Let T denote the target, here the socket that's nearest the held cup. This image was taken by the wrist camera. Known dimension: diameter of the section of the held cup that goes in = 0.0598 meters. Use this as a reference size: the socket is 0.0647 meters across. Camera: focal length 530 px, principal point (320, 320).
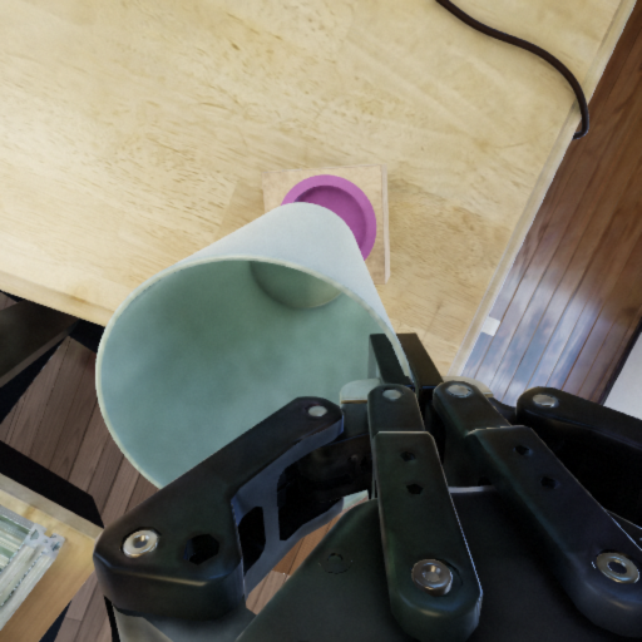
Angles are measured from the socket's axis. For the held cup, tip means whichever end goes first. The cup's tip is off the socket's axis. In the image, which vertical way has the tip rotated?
Up

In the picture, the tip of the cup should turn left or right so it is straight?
right

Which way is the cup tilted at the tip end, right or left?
Left

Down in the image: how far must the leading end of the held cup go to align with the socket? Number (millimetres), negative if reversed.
8.8

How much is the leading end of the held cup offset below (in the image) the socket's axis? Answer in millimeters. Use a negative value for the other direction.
-8.8
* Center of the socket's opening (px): (325, 227)
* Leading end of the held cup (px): (302, 257)
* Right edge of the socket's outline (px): (366, 229)
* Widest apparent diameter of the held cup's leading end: 112 px
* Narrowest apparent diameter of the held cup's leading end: 105 px
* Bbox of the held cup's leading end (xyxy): [247, 201, 358, 308]
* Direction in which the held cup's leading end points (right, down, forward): [0.08, -0.43, 0.90]
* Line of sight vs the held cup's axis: 20°
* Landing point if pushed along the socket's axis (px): (356, 217)
